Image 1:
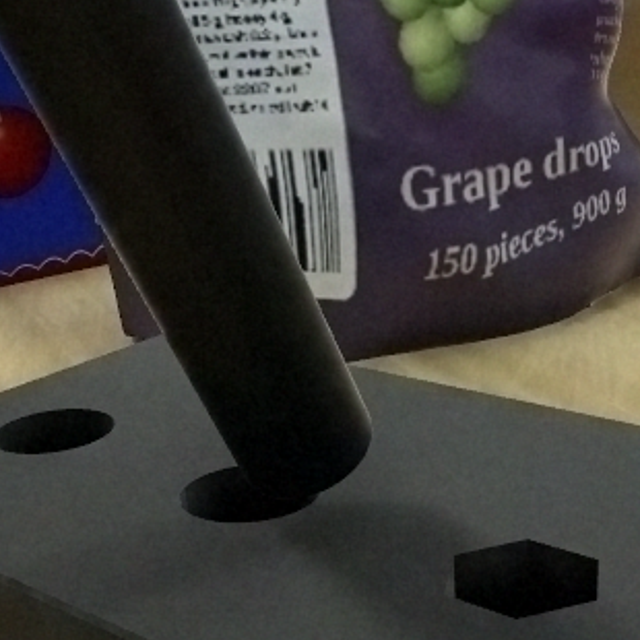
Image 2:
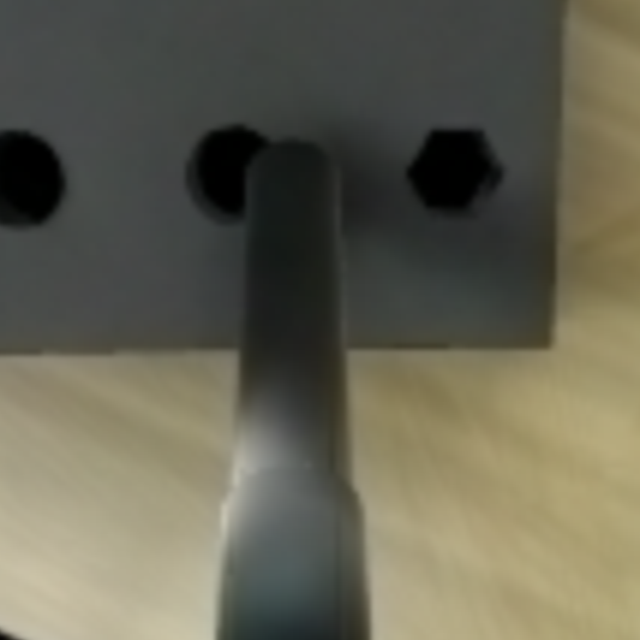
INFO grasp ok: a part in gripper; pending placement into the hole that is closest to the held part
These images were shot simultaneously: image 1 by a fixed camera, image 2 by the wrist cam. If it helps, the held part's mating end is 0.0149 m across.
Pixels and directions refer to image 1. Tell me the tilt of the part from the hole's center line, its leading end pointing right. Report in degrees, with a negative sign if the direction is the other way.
18

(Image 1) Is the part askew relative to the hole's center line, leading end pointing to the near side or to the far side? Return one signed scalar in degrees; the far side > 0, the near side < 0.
20

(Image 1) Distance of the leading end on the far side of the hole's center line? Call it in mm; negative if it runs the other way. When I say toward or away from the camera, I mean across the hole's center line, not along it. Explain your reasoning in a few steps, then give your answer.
Leading end at [308, 449], hole at [250, 491]
Gap along the axis ≈ 7.4 mm
Pushed straight in, it lands at [313, 512]
Its miss has a component of 26.3 px to the near side
Scale that way ≈ 3.66 px/mm
Offset = 26.3 / 3.66 = 7.2 mm
=> -7.2
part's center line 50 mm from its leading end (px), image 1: [101, 47]
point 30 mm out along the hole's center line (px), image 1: [225, 235]
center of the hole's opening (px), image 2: [234, 176]
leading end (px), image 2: [292, 178]
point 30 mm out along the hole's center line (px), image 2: [219, 185]
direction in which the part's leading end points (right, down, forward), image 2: [0.00, -0.68, 0.74]
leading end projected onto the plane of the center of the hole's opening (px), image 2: [293, 176]

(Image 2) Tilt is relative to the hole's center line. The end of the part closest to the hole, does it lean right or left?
It leans left.

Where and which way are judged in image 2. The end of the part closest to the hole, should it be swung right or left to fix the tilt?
It should be swung right.
